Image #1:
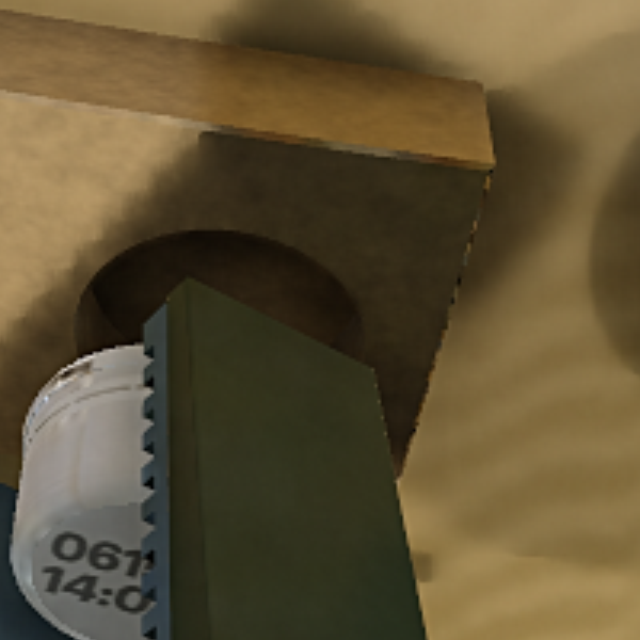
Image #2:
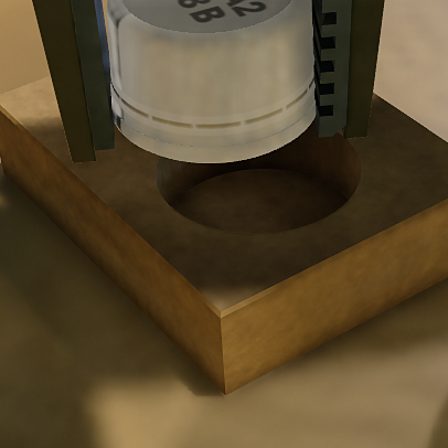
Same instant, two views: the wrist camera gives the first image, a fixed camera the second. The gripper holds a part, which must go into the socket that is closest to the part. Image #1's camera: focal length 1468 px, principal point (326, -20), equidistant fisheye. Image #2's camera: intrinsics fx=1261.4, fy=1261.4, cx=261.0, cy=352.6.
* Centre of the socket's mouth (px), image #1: (218, 343)
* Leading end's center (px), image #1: (172, 445)
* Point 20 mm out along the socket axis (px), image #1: (206, 474)
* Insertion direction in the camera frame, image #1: [0.01, -0.48, 0.88]
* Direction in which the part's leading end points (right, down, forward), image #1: [0.01, -0.47, 0.88]
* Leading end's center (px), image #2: (215, 106)
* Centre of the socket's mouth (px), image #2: (258, 169)
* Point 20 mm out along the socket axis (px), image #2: (254, 59)
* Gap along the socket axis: 11.9 mm
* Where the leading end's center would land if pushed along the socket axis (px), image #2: (219, 170)
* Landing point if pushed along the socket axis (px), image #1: (181, 370)

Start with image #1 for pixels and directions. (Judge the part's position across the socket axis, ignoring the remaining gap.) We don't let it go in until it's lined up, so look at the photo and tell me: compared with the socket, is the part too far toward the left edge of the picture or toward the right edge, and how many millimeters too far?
Toward the left edge, 3.8 mm

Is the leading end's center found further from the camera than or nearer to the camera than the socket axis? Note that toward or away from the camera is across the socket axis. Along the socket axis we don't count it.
Further

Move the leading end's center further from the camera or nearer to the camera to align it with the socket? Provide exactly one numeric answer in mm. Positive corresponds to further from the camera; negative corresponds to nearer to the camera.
-4.9

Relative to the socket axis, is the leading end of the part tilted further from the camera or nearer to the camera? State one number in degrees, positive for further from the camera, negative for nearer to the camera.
0.3

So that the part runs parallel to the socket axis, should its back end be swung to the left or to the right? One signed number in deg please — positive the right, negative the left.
0.1

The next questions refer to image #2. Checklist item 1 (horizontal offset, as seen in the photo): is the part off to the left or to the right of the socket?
Left

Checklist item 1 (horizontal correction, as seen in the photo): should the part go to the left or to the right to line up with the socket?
Right
